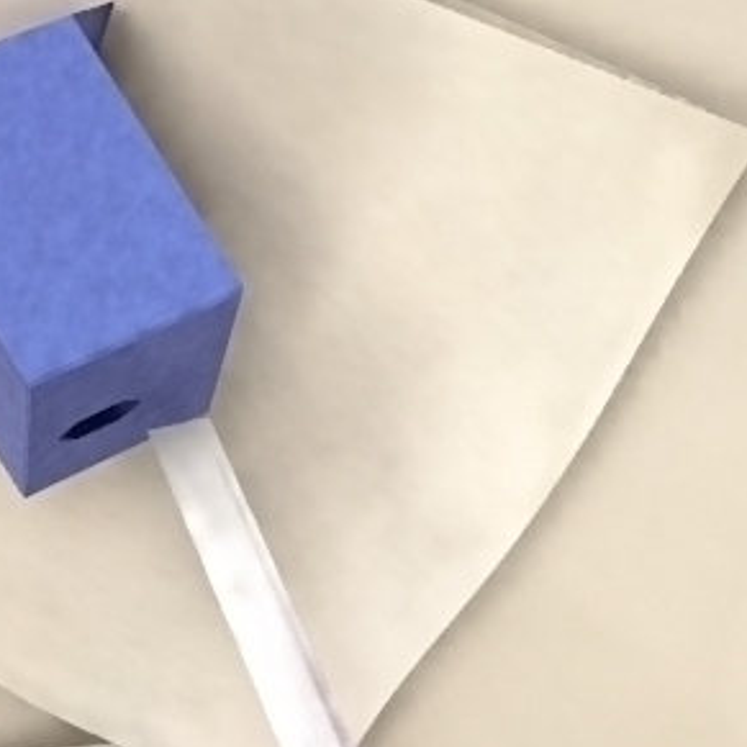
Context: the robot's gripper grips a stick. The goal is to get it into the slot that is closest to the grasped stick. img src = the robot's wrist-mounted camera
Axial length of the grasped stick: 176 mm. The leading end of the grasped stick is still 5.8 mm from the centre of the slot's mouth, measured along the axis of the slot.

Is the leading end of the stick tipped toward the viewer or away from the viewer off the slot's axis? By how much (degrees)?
20° away
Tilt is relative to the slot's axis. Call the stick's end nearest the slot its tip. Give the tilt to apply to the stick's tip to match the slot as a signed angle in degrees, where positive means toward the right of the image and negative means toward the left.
-8°
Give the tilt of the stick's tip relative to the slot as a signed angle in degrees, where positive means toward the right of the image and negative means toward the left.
+8°
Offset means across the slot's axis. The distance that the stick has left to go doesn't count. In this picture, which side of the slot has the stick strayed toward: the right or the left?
It has strayed toward the right.
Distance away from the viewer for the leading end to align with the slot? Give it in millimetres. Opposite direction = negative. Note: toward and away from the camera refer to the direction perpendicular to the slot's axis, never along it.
-0.4
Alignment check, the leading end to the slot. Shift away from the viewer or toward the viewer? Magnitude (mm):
0.4 mm toward
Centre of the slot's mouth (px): (100, 419)
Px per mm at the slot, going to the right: 7.6
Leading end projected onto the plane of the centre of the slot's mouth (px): (155, 387)
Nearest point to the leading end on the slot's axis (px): (123, 456)
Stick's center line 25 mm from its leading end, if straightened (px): (278, 582)
